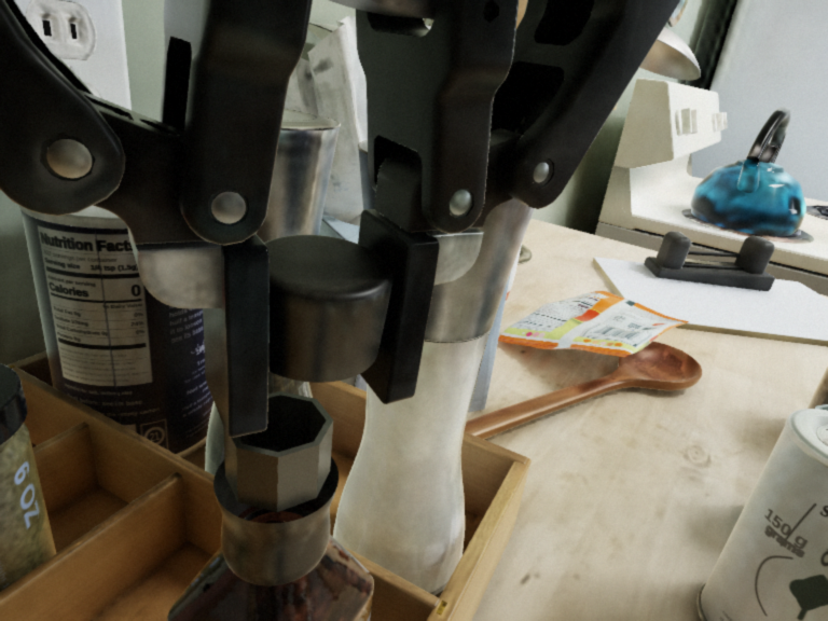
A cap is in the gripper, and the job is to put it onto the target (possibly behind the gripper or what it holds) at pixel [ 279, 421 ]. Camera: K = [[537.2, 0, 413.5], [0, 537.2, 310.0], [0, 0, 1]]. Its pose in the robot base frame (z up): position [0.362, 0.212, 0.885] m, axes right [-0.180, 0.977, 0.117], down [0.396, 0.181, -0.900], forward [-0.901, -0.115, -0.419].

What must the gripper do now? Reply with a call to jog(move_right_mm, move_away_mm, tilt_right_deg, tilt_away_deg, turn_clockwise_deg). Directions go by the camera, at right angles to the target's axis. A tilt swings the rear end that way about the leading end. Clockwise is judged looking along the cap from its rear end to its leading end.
jog(-6.5, -4.3, -2, 5, 0)
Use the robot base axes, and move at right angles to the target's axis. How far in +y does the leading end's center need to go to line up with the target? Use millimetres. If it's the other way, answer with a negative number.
-4.6
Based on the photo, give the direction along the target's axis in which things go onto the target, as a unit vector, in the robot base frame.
[0.00, 0.00, -1.00]
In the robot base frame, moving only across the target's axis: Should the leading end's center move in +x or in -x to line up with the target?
+x
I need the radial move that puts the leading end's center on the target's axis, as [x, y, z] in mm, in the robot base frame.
[6.3, -4.6, 0.0]
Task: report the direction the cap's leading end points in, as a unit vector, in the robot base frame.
[-0.06, -0.07, -1.00]
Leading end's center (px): (314, 342)
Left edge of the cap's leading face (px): (246, 338)
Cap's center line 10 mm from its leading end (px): (318, 299)
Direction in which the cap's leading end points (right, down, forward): [-0.17, 0.86, 0.48]
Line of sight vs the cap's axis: 56°
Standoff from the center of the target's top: 16.6 mm
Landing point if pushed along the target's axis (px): (311, 408)
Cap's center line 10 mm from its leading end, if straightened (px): (316, 297)
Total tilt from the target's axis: 5°
